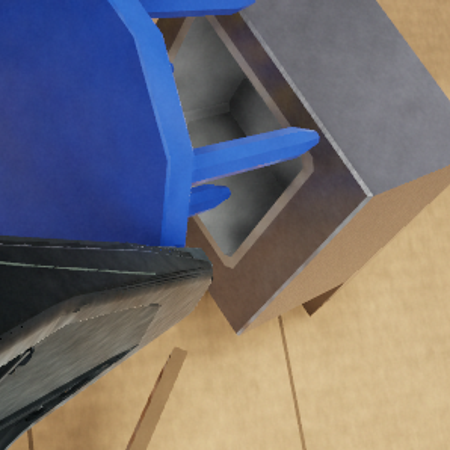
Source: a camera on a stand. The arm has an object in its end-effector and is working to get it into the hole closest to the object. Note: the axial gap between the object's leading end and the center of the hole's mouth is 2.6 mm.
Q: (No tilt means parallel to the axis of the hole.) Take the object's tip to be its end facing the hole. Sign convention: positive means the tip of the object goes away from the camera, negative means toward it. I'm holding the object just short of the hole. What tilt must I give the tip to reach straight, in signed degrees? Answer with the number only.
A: -5
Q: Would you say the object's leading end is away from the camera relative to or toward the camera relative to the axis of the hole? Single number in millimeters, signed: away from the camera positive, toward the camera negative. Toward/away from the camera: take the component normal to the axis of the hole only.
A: -13
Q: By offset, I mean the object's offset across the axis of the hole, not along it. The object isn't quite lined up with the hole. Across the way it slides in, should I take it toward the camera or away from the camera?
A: away
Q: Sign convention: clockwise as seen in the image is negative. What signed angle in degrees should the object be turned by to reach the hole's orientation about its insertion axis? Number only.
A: 14
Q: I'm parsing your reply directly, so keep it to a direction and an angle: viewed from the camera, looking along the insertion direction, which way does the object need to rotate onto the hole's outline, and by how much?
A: counterclockwise 14°
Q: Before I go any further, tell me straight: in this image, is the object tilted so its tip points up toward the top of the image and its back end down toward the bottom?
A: No
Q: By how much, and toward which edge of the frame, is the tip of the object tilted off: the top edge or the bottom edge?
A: 2° toward the bottom edge
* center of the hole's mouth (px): [215, 143]
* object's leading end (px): [239, 100]
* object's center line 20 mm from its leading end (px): [142, 117]
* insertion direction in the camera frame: [0.64, -0.33, 0.70]
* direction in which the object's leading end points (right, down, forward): [0.58, -0.29, 0.76]
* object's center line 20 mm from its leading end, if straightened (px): [138, 124]
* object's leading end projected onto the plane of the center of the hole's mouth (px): [250, 98]
